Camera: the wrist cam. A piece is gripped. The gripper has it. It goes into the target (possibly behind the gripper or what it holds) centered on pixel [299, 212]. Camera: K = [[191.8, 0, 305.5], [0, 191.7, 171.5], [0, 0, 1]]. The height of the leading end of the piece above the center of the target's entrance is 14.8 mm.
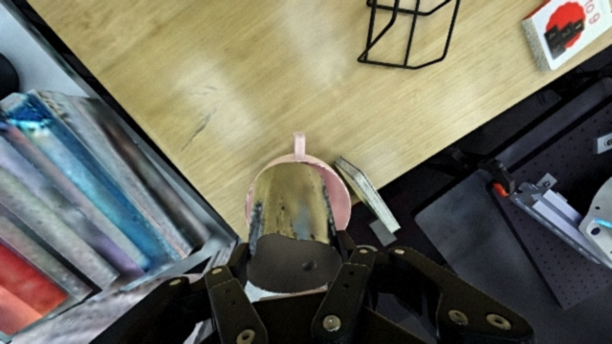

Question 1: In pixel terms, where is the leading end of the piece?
(290, 192)

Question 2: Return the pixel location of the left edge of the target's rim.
(246, 217)

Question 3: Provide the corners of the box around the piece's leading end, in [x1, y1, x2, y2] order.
[253, 161, 326, 218]

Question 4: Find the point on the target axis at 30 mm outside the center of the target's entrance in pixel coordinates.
(300, 226)

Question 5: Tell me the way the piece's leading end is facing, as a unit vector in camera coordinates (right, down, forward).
[-0.11, -0.56, 0.82]

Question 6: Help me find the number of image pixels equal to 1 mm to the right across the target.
0.8

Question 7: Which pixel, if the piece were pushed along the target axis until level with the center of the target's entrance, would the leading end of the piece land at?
(290, 188)

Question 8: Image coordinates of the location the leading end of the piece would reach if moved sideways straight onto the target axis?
(299, 218)

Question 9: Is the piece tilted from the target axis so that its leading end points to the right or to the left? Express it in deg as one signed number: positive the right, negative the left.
-1

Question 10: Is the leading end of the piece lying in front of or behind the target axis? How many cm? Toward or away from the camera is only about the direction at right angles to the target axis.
In front, 3.14 cm

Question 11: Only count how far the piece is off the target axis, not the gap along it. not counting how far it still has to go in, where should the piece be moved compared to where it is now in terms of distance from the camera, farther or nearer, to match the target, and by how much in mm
farther, 31.4 mm

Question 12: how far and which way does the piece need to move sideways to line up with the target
7.9 mm right

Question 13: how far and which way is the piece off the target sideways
7.9 mm left

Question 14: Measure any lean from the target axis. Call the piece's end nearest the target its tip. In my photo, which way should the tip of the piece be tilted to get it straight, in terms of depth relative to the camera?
Away from the camera

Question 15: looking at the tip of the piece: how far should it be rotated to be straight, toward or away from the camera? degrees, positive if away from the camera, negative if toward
+19°
